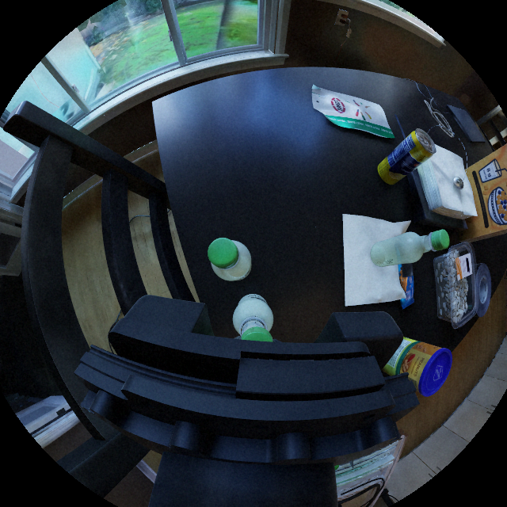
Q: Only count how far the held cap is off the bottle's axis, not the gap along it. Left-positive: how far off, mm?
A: -2.1 mm

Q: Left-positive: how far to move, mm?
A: 2.1 mm

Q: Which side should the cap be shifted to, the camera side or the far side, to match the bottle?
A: The camera side, 3.3 mm.
